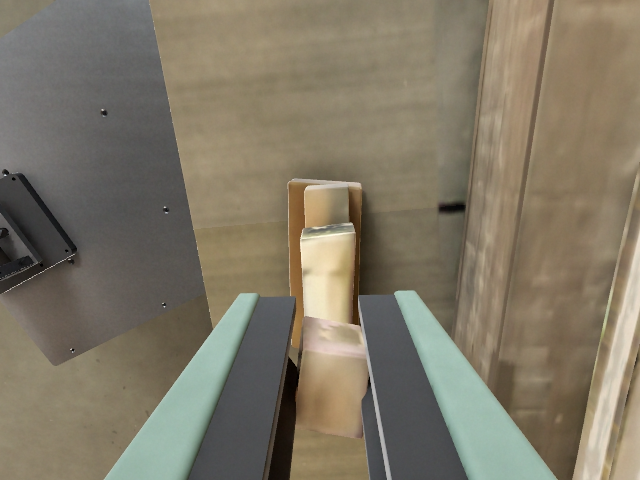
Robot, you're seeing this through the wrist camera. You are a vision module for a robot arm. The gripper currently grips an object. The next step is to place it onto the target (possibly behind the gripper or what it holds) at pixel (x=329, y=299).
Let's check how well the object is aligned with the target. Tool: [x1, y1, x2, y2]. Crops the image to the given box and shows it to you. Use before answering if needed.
[170, 90, 520, 440]
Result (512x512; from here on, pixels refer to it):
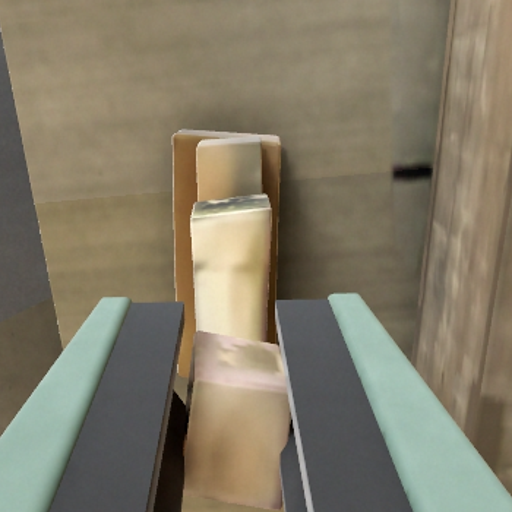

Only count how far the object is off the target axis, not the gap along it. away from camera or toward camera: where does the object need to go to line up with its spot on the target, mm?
away from camera, 5.5 mm

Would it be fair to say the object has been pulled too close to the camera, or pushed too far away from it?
pulled

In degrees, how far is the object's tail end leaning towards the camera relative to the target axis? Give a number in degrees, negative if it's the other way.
0

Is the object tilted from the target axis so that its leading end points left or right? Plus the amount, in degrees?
0°

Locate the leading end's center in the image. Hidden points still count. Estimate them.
(234, 393)

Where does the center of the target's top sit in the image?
(233, 306)

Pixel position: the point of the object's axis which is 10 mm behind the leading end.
(235, 436)

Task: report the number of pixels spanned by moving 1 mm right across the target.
4.2

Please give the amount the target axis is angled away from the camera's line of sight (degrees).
25°

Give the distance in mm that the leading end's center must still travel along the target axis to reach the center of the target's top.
42.6 mm

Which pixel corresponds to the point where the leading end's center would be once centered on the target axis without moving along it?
(234, 423)

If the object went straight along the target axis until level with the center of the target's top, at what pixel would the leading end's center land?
(233, 284)

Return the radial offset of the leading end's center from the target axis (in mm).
5.5 mm
